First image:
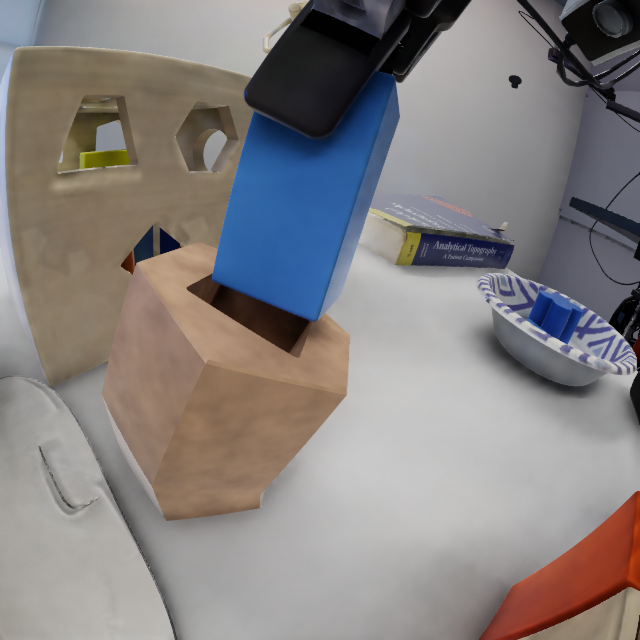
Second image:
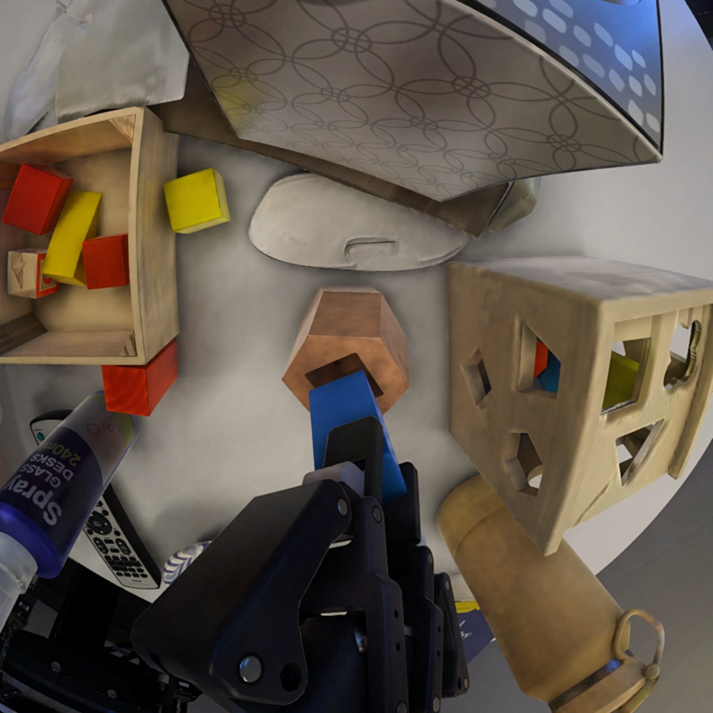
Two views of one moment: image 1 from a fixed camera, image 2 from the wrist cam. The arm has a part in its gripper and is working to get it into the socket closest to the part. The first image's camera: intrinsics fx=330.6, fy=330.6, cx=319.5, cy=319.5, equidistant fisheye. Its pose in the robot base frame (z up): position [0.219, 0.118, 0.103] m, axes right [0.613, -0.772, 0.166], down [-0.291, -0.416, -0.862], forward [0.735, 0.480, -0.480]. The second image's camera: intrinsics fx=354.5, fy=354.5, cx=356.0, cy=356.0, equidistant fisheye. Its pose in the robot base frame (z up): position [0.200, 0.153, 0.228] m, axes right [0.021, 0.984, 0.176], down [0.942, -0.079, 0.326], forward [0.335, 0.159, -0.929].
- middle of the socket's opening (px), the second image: (344, 384)
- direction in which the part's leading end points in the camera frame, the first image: [-0.30, 0.88, 0.36]
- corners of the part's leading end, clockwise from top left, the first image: (209, 281), (258, 265), (341, 296), (315, 324)
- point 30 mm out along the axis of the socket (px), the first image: (316, 206)
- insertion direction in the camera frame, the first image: [-0.52, 0.78, 0.35]
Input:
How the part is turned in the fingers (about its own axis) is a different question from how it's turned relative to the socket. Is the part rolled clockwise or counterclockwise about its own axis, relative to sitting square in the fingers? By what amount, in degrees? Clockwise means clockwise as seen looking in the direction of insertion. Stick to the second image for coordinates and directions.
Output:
clockwise, 10.5°
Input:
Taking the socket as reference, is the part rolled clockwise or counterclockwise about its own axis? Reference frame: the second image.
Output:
clockwise
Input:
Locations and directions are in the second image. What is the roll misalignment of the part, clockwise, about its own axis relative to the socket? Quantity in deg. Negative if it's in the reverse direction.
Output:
9.7
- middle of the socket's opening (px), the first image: (258, 303)
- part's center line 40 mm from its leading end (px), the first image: (324, 151)
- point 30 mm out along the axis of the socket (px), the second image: (337, 427)
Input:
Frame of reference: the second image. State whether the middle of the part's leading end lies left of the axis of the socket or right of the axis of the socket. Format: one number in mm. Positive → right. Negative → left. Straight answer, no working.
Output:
1.8
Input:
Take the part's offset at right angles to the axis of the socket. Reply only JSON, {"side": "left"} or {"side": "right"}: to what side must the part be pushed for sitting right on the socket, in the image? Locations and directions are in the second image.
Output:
{"side": "left"}
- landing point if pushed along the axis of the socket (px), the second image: (346, 395)
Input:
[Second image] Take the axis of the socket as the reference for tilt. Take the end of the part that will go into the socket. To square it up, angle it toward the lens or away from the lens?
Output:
Toward the lens
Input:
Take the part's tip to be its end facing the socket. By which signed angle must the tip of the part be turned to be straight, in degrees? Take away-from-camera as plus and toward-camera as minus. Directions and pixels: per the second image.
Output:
-8.7°
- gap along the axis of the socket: 4.4 mm
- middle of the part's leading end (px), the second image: (345, 401)
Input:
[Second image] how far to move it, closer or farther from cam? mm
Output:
closer, 7.4 mm
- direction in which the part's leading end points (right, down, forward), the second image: [-0.14, -0.49, 0.86]
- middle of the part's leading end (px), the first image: (281, 289)
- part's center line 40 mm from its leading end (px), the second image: (356, 455)
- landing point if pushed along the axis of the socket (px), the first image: (274, 301)
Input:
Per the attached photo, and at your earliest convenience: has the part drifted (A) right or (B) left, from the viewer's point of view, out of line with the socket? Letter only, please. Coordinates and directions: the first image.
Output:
A
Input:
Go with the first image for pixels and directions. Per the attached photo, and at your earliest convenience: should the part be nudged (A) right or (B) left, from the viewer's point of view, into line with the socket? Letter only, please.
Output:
B
